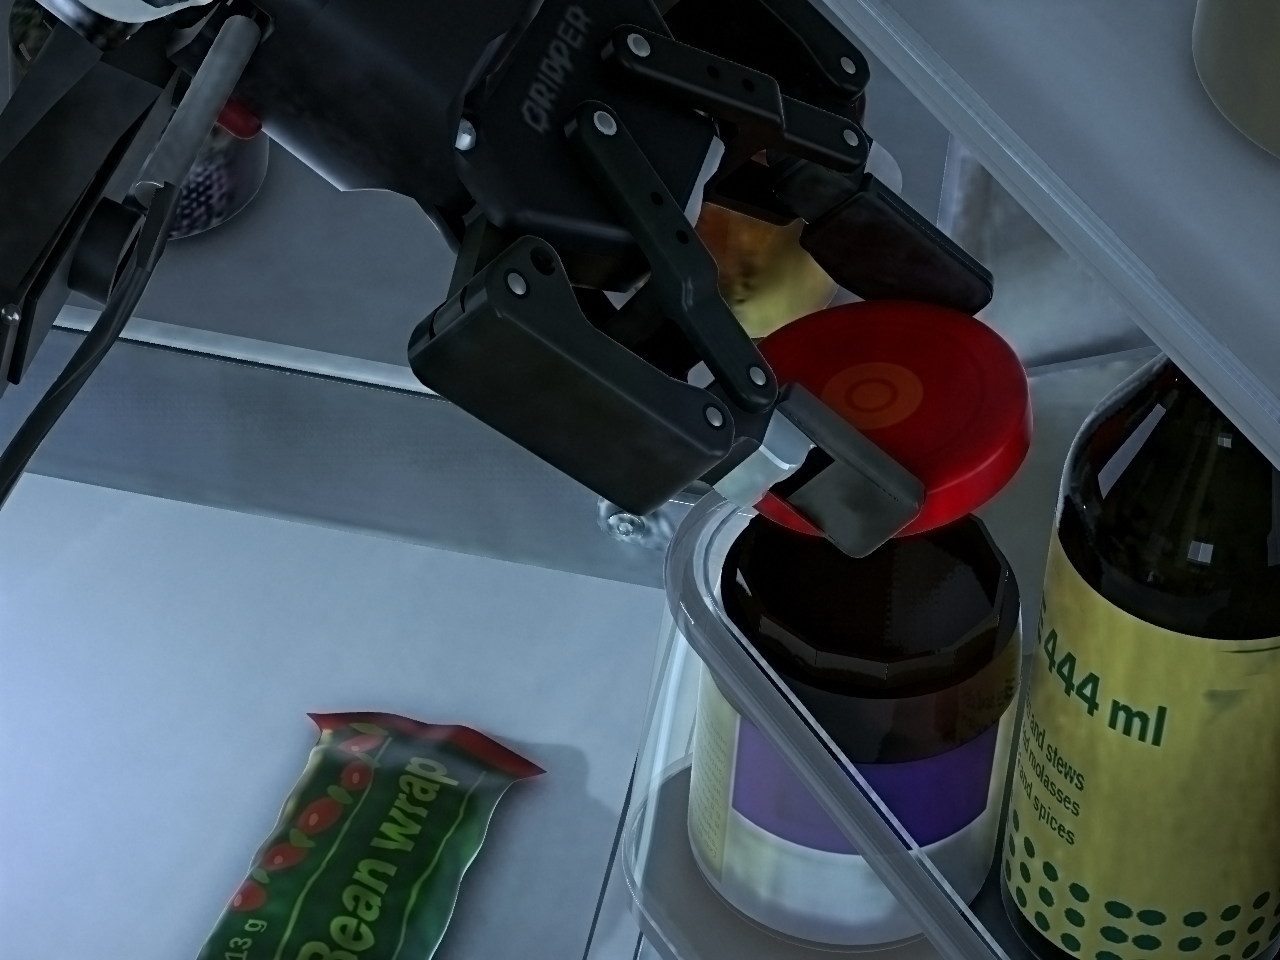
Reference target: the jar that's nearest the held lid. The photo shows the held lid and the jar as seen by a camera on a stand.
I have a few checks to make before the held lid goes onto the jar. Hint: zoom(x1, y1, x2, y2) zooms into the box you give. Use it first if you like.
zoom(540, 300, 1170, 930)
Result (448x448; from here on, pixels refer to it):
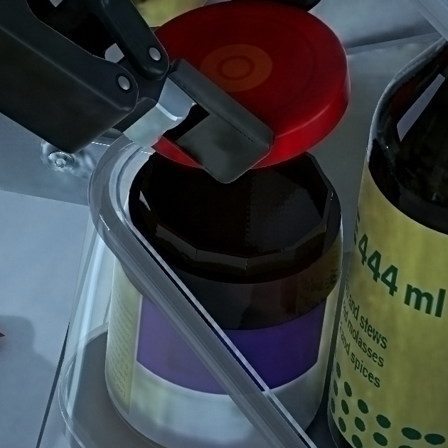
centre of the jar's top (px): [237, 189]
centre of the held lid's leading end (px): [239, 96]
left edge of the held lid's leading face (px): [130, 97]
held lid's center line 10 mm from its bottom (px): [236, 70]
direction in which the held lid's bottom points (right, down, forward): [0.13, 0.74, 0.66]
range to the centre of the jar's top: 97.0 cm
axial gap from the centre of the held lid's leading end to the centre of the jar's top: 39.3 mm
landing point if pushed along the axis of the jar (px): [224, 195]
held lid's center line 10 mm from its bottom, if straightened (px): [243, 70]
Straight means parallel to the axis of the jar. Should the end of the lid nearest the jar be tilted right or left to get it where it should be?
left
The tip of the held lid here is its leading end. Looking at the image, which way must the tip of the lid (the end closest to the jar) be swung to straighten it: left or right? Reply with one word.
left
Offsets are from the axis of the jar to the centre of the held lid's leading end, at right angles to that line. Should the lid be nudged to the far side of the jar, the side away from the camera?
Yes
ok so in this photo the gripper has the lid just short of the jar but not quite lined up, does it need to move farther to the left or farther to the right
farther to the right
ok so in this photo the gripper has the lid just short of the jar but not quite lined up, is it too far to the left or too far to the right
too far to the left
